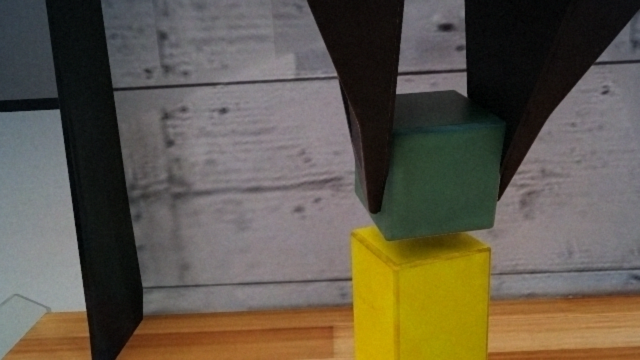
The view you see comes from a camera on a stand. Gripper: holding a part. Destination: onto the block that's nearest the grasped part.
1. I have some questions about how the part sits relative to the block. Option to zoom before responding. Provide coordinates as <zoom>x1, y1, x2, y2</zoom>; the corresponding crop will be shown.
<zoom>300, 70, 540, 310</zoom>
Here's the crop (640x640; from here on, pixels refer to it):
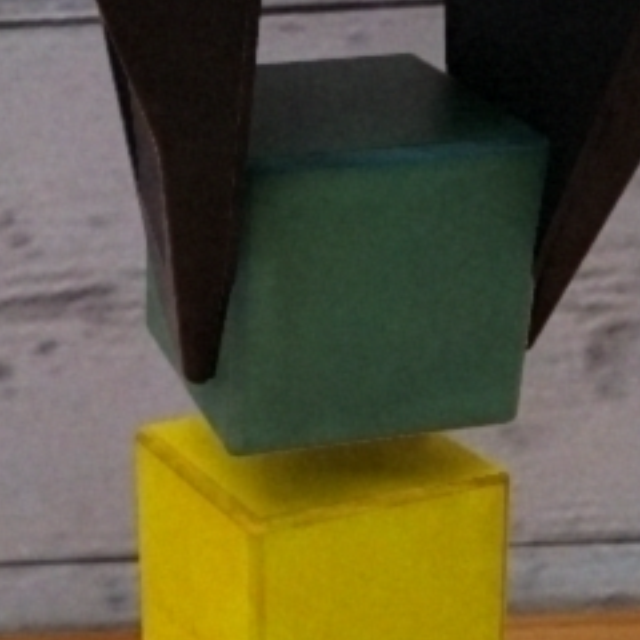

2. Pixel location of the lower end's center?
(320, 375)

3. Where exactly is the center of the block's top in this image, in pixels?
(312, 445)

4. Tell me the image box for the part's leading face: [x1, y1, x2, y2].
[142, 303, 521, 464]

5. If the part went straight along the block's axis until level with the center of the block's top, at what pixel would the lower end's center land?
(320, 445)

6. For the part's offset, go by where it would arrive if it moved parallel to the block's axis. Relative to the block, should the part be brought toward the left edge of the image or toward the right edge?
It should be brought toward the left edge.

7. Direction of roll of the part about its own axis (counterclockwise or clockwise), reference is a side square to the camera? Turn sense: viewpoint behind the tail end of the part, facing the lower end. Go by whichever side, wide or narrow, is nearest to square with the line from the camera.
counterclockwise

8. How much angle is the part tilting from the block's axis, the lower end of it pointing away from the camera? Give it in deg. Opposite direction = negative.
8

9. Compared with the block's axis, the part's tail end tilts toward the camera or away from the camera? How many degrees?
8 degrees toward

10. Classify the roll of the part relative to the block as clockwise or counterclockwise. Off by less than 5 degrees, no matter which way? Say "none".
clockwise

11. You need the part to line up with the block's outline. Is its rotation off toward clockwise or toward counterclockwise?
It's off toward clockwise.

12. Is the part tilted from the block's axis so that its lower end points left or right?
left

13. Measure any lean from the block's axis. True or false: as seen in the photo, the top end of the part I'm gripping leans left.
False
